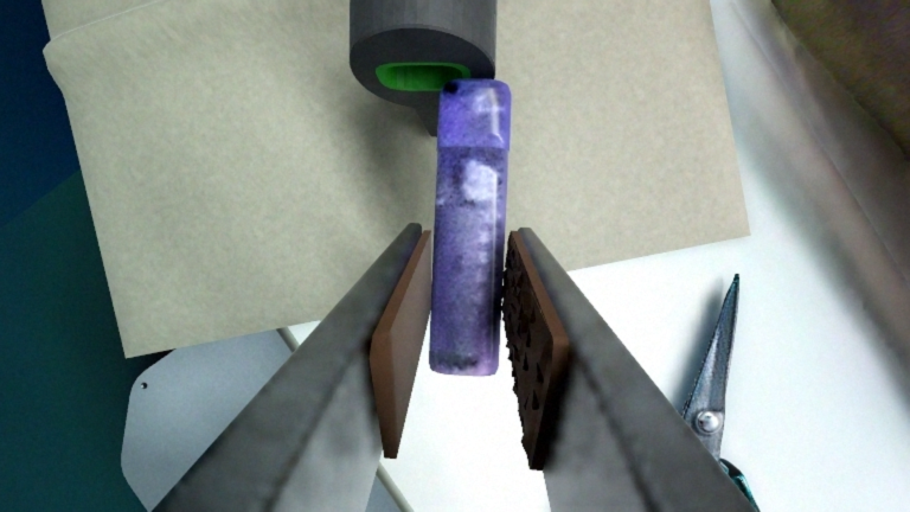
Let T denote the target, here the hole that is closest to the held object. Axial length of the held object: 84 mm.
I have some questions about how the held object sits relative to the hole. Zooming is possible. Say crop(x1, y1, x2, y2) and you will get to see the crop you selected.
crop(240, 0, 640, 400)
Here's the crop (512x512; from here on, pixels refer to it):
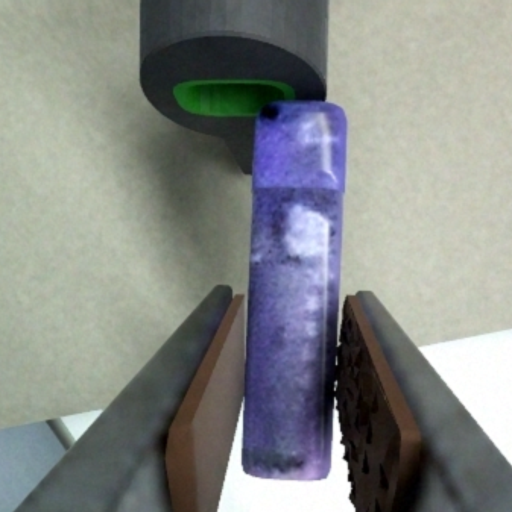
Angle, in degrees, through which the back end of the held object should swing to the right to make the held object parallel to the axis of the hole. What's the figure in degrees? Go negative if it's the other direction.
1
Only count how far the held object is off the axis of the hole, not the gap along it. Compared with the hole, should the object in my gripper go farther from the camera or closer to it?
It should go closer to the camera.
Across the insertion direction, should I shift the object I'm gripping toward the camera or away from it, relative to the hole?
I should shift it toward the camera.
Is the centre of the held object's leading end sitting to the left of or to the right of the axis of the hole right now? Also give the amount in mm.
14.9 mm right
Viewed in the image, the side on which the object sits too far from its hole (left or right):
Right
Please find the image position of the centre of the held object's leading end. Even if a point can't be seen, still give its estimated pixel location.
(301, 110)
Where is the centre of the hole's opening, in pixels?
(235, 99)
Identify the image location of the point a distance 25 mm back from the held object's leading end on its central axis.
(296, 220)
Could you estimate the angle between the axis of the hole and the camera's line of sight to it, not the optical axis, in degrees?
62
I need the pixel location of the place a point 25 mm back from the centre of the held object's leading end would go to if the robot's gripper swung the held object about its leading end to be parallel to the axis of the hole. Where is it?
(298, 221)
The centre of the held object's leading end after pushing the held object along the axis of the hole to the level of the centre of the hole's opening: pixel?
(301, 106)
